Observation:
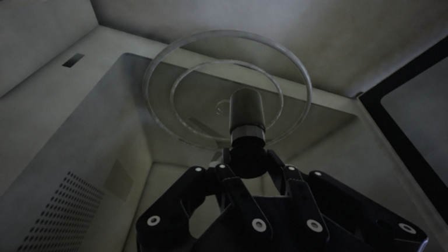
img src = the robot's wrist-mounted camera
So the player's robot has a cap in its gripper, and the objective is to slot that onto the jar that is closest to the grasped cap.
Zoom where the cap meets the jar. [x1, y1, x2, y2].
[190, 90, 290, 190]
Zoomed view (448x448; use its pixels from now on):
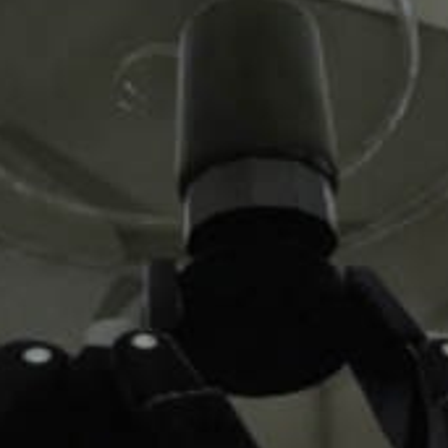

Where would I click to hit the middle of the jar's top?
[260, 245]

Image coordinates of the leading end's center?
[254, 293]

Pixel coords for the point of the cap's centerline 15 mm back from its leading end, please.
[261, 345]

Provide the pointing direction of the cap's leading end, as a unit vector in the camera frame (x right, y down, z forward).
[0.01, -0.66, 0.75]

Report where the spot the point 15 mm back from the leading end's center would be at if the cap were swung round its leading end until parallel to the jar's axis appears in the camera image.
[257, 351]

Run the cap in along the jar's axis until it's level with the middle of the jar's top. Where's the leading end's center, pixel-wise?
[253, 265]

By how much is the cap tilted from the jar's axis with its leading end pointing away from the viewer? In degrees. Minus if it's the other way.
11.4

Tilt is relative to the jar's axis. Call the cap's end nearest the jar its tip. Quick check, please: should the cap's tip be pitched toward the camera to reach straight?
Yes

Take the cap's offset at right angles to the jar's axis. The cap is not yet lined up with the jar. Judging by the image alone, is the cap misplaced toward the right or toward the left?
Toward the left

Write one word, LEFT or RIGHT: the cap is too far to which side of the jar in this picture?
LEFT

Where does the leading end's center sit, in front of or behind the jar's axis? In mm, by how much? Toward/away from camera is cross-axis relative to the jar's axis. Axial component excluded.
Behind, 10.0 mm

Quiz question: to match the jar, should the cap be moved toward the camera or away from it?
Toward it

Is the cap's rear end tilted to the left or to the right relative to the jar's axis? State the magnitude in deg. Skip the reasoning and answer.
Right, 3.3°

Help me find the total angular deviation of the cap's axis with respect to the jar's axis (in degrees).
11.9°
